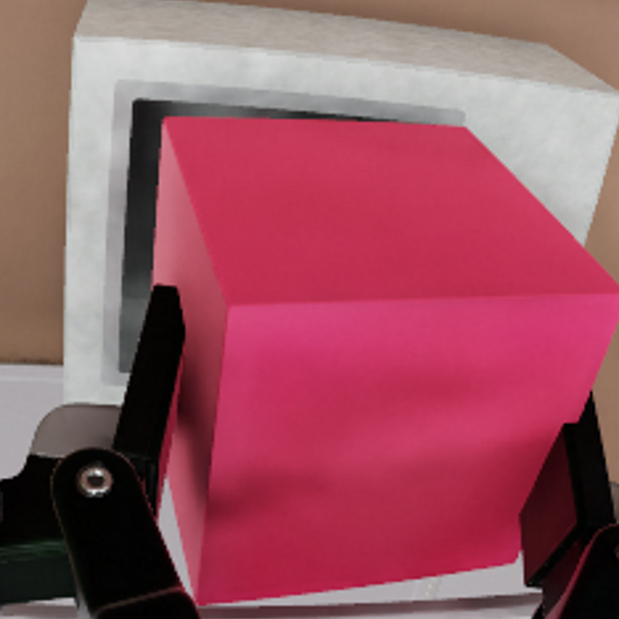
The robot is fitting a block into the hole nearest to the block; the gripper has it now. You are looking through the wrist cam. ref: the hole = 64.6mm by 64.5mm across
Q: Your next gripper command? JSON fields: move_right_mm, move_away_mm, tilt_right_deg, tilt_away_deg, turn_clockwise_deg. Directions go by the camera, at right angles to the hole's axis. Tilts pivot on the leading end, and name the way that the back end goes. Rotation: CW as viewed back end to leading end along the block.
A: {"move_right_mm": -5.2, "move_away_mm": 1.2, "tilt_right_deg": -5, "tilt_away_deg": -7, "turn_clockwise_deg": 1}
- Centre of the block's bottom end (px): (301, 256)
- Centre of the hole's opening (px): (274, 253)
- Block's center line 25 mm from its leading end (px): (336, 326)
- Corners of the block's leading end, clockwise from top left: (162, 115), (466, 124), (407, 366), (146, 380)
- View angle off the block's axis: 35 degrees
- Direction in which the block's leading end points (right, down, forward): [-0.22, -0.57, 0.79]
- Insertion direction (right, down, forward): [-0.11, -0.51, 0.85]
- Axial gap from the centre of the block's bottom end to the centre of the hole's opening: 7 mm
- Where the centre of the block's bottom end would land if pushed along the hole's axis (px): (296, 242)
